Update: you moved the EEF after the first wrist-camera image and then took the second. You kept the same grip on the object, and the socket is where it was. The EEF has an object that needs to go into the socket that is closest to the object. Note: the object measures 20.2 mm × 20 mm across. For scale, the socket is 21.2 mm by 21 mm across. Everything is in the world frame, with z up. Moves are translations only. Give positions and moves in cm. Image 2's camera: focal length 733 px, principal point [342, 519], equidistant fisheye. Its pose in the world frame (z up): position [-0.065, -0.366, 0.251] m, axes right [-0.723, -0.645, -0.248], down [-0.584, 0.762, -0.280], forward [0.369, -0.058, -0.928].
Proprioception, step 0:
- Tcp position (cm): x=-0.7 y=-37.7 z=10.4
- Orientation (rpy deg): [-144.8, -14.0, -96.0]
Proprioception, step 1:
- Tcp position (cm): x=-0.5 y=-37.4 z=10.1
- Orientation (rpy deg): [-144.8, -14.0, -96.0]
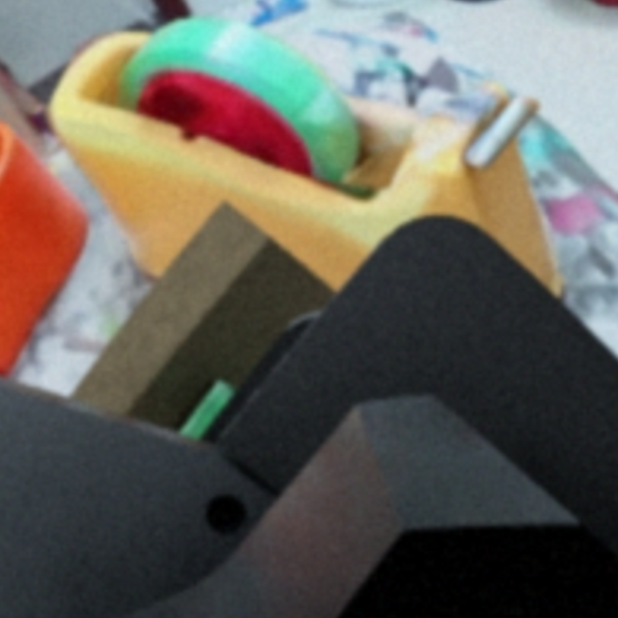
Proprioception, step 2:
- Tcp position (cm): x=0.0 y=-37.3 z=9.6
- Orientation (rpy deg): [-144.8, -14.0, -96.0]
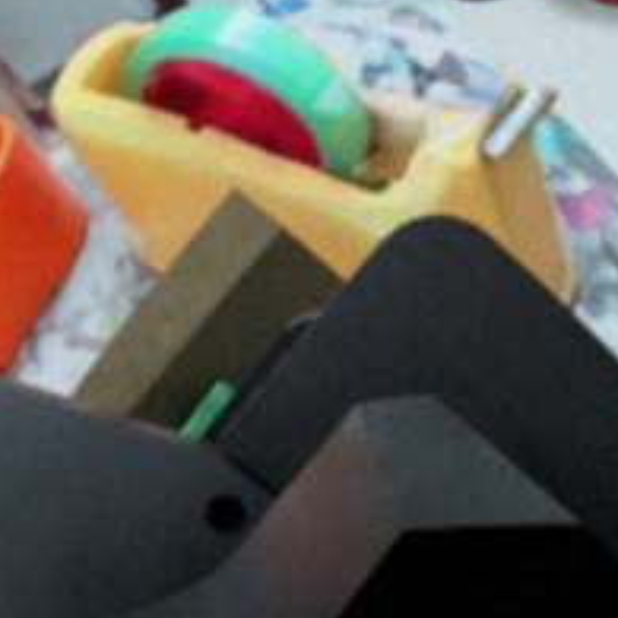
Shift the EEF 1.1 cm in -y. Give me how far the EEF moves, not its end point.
x=0.0 y=-1.1 z=0.0
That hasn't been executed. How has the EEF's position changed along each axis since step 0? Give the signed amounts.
x=0.7 y=0.4 z=-0.8
